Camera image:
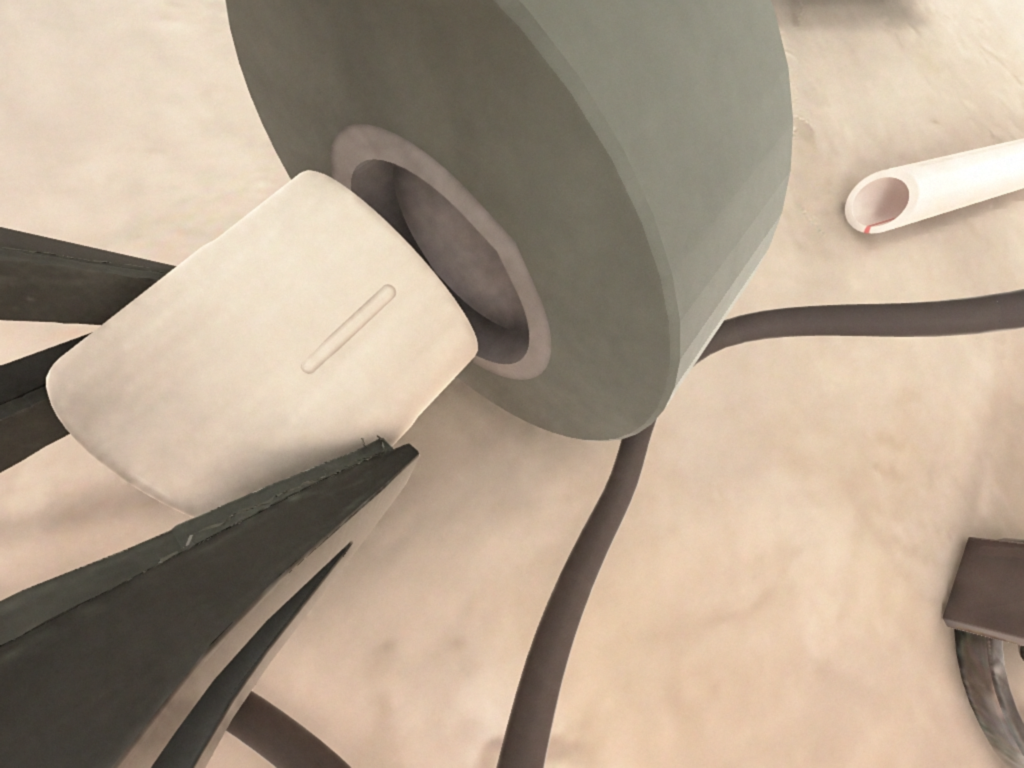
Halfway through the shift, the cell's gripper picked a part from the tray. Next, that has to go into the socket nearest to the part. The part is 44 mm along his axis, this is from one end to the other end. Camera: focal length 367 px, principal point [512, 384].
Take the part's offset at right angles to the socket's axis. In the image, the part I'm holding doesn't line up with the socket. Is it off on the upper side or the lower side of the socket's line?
upper
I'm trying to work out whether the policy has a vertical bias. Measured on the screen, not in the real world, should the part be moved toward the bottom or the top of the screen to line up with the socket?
Bottom
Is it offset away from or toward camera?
Away
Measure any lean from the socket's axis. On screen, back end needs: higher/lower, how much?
Higher, 3°
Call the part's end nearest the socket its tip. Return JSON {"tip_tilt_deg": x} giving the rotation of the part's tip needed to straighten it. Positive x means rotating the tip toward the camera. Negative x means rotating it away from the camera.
{"tip_tilt_deg": -7}
